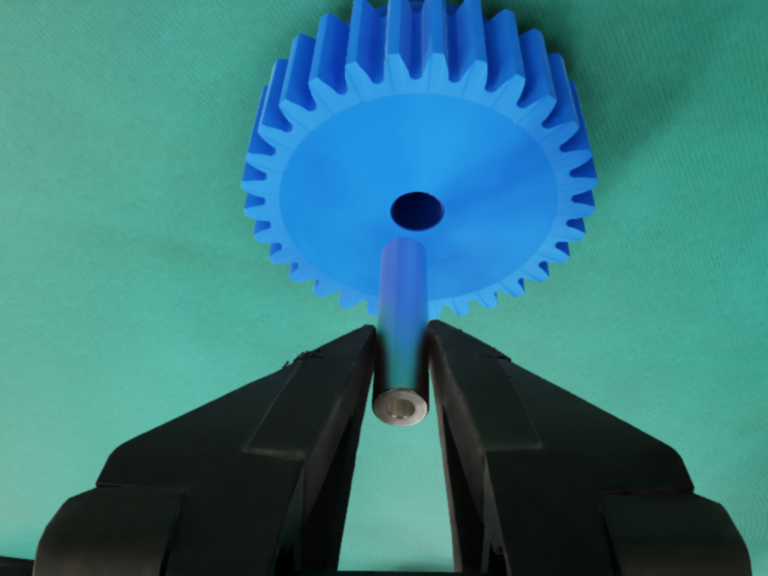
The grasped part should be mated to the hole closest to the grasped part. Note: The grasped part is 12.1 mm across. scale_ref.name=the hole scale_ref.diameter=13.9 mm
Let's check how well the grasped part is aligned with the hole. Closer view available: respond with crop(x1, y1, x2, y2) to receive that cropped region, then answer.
crop(280, 130, 570, 420)
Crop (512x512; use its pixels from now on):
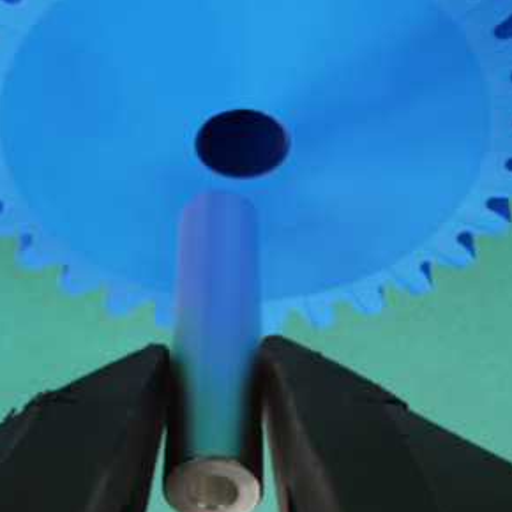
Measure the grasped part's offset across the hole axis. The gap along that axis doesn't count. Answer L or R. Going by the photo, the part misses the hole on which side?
L
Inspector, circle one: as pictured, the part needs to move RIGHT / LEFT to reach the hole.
Right
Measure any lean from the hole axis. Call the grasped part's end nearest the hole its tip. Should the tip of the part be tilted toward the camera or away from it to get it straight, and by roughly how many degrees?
Toward the camera, 9°
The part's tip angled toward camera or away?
away
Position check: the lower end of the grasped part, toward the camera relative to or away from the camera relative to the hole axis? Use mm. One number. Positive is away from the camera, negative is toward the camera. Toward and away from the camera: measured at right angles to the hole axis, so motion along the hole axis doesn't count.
2
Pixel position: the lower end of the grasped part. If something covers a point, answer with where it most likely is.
[219, 220]
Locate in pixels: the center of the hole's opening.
[242, 145]
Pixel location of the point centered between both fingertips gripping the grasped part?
[215, 377]
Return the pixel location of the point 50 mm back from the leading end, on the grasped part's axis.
[213, 471]
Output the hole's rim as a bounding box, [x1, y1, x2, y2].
[198, 111, 286, 176]
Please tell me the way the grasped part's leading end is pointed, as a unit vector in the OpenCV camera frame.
[0.04, -0.64, 0.77]
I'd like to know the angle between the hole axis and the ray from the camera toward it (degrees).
43°
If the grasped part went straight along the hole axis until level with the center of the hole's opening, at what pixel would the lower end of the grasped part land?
[220, 152]
